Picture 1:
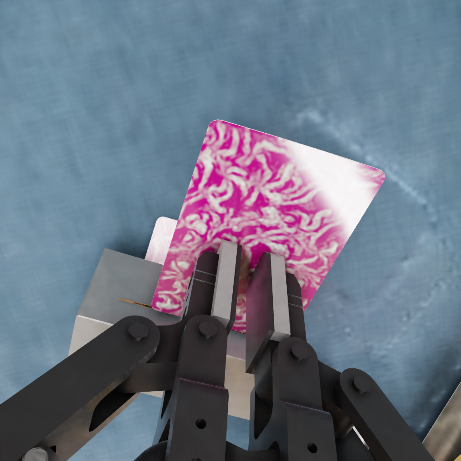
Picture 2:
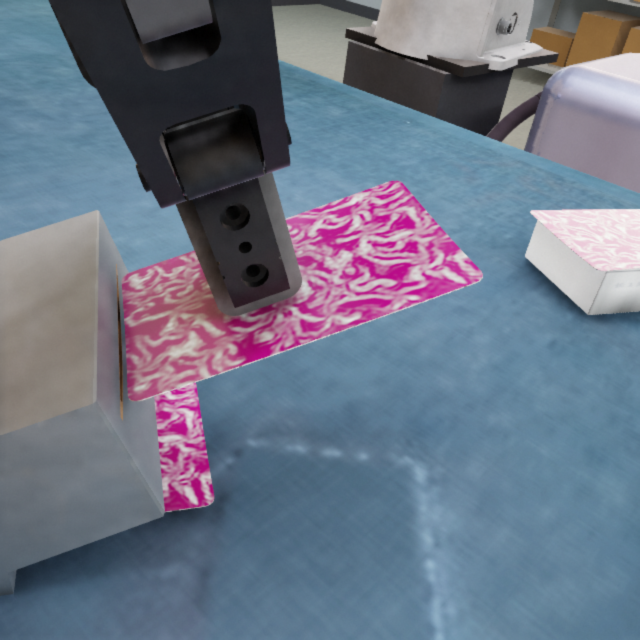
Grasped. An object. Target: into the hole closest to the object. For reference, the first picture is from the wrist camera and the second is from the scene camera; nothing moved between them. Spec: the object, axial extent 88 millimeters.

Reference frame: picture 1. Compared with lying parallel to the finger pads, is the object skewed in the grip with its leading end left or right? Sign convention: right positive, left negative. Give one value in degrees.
0

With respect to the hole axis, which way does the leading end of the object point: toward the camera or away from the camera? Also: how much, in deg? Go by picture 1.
away, 1°

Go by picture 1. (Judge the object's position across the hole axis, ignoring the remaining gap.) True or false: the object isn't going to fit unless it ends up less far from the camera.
False

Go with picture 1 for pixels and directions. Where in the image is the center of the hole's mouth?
(202, 320)

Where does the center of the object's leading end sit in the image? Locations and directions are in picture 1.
(218, 326)

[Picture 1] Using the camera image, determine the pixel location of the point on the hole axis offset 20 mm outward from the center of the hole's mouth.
(216, 287)

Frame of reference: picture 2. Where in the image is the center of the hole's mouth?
(119, 331)

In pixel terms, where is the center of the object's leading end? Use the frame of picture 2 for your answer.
(124, 332)

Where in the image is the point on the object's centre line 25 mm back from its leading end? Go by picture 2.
(216, 300)

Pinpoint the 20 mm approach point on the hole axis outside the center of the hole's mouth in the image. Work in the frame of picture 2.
(190, 307)

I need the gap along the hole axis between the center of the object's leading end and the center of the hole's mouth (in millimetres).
2.6 mm

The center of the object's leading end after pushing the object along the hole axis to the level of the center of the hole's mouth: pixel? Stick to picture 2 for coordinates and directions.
(115, 335)

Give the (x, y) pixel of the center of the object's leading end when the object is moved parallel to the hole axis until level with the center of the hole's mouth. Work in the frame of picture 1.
(216, 330)

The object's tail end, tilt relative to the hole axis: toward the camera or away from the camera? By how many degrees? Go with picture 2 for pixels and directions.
0°
